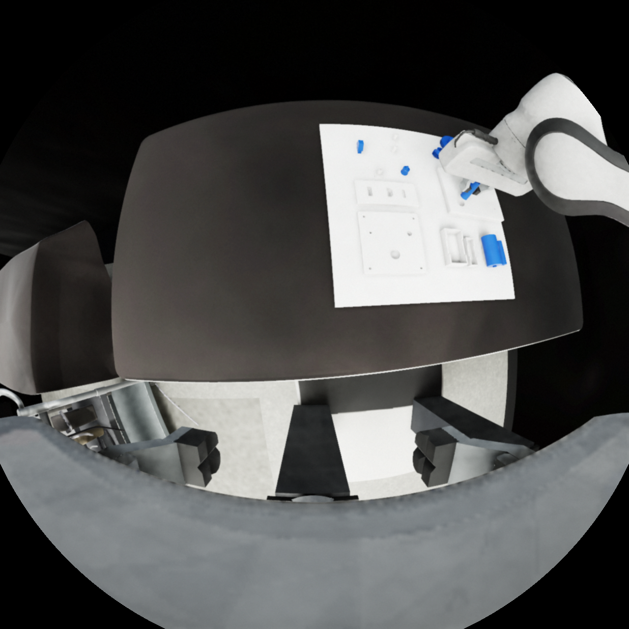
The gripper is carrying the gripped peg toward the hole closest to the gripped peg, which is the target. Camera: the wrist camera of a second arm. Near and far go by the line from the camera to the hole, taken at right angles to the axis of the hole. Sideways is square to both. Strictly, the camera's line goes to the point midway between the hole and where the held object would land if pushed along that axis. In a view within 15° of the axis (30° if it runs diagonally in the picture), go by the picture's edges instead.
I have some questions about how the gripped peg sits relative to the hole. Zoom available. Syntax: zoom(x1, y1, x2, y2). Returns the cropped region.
zoom(420, 150, 520, 250)
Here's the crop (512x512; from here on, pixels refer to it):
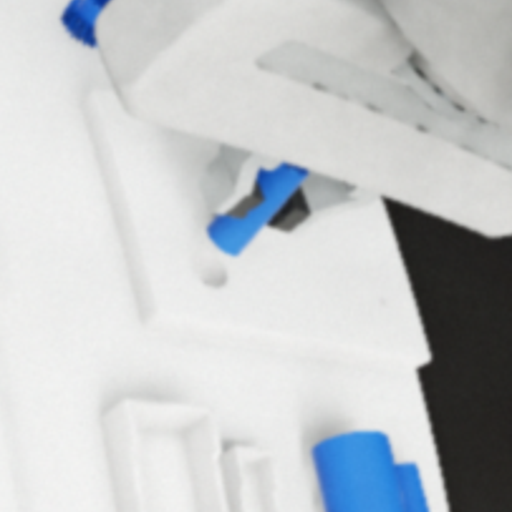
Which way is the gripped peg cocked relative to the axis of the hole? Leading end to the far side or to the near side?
Near side
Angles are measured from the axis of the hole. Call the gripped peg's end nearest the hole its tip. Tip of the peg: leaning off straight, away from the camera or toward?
Toward
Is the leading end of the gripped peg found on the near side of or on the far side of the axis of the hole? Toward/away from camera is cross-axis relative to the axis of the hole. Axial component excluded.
Far side
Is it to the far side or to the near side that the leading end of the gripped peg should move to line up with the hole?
Near side
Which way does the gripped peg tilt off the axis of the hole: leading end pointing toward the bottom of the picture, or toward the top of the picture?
Down
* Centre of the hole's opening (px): [210, 268]
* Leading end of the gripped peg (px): [223, 240]
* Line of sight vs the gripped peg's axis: 60 degrees
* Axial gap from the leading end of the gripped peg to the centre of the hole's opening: 11 mm
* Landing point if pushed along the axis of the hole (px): [209, 252]
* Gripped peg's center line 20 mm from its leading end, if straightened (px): [251, 216]
